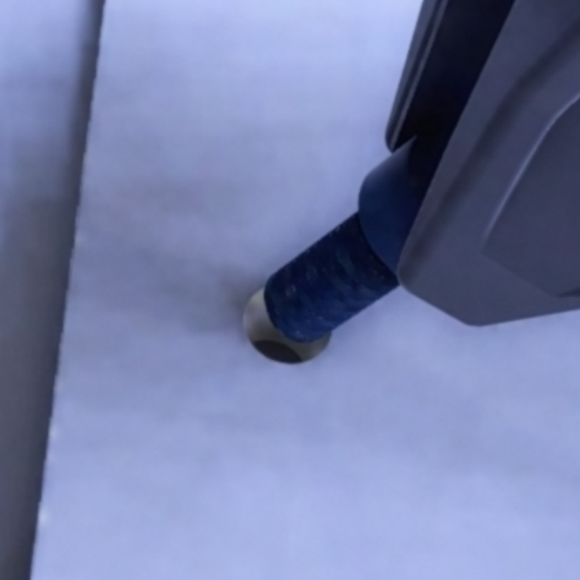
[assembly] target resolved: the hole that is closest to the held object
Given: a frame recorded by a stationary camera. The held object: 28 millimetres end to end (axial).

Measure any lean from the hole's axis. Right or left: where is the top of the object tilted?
right

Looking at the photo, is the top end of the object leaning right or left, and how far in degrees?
Right, 22.2°
